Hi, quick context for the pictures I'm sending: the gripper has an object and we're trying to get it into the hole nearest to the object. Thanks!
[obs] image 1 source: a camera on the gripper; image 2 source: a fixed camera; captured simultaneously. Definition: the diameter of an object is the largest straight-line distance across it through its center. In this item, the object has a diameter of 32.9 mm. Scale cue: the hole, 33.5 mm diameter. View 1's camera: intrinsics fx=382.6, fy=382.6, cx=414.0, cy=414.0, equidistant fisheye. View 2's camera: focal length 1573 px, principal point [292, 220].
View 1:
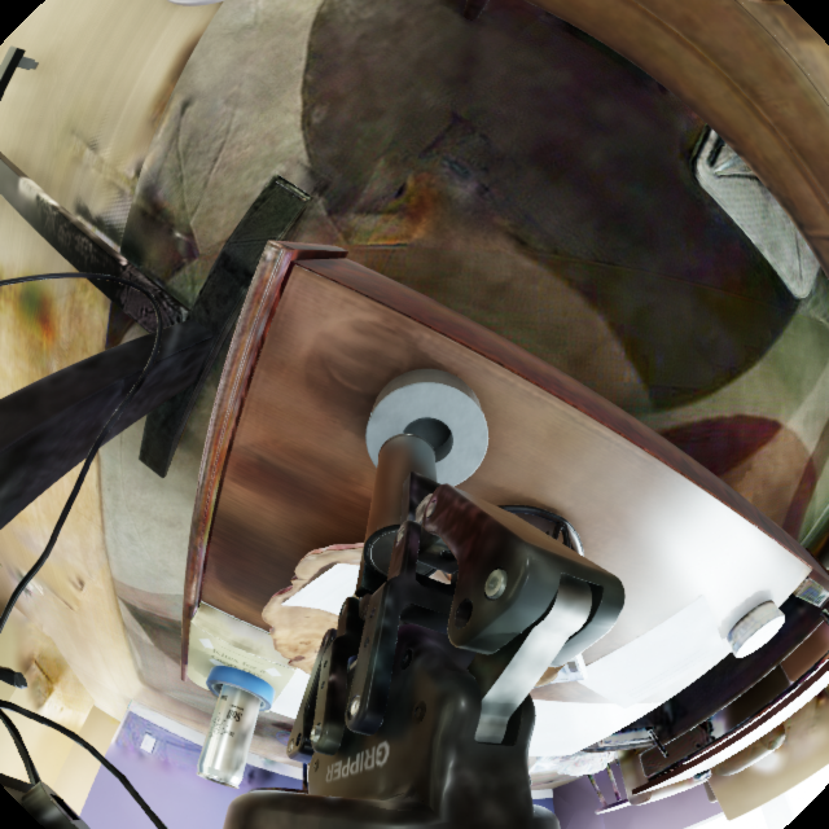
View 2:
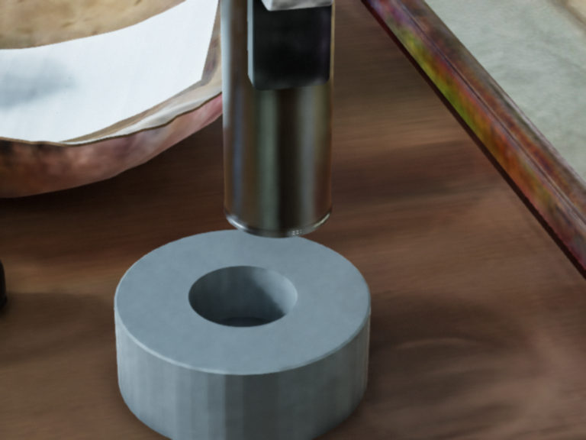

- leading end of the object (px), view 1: [406, 458]
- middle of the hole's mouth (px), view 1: [427, 441]
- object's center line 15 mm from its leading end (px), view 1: [406, 472]
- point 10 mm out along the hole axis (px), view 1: [427, 448]
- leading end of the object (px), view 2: [277, 208]
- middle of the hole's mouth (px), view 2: [242, 295]
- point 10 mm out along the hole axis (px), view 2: [242, 268]
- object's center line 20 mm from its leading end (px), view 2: [277, 151]
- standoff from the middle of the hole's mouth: 28.2 mm
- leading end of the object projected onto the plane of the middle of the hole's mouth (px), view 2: [277, 285]
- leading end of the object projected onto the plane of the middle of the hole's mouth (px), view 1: [409, 436]

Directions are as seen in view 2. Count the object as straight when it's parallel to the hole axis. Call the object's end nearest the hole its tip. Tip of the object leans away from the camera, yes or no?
Yes

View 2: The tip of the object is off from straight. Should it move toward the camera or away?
toward

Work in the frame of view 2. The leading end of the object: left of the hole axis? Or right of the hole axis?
right

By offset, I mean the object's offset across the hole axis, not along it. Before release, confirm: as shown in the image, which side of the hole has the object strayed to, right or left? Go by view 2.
Right

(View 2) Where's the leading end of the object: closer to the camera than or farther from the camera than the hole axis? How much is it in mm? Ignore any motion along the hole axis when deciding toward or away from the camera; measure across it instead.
5.4 mm farther

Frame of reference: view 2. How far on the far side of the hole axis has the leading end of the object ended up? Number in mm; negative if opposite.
5.4
